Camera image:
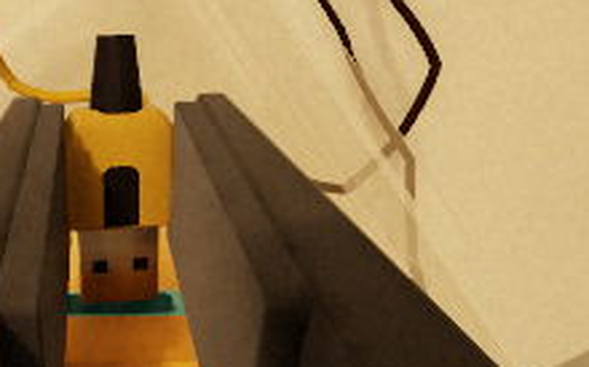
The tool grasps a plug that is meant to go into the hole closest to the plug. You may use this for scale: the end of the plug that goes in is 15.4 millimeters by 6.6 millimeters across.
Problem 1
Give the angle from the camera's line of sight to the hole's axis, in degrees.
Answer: 69.1
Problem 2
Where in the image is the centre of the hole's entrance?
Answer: (118, 302)
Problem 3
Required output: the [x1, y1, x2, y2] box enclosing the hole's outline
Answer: [62, 292, 177, 314]
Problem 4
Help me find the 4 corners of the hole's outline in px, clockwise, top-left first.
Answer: (65, 293), (169, 292), (177, 312), (62, 314)
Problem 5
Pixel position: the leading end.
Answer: (118, 294)
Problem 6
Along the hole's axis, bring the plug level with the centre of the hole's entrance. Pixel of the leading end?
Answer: (118, 310)
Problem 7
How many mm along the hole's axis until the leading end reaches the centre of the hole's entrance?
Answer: 2.6 mm
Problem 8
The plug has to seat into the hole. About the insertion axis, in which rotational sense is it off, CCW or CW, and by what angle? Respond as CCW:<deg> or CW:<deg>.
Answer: CCW:6.9
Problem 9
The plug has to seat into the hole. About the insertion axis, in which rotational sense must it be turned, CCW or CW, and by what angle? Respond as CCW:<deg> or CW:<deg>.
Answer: CW:6.9
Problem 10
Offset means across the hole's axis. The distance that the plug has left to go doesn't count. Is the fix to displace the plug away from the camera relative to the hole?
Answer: Yes
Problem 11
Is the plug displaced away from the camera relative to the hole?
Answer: No
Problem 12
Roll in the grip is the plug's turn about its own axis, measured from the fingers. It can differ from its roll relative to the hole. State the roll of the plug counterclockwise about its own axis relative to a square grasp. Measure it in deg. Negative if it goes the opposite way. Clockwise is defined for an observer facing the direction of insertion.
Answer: 6.2
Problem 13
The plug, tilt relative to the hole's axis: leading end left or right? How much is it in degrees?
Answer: 0.1 degrees right
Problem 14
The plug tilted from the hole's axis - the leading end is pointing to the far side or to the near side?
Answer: Far side
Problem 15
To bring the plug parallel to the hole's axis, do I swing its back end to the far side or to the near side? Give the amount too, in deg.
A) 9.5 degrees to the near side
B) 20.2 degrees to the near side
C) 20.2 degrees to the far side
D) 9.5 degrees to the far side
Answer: D
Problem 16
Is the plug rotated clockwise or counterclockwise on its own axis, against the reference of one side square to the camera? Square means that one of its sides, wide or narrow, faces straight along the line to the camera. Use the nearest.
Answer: Counterclockwise
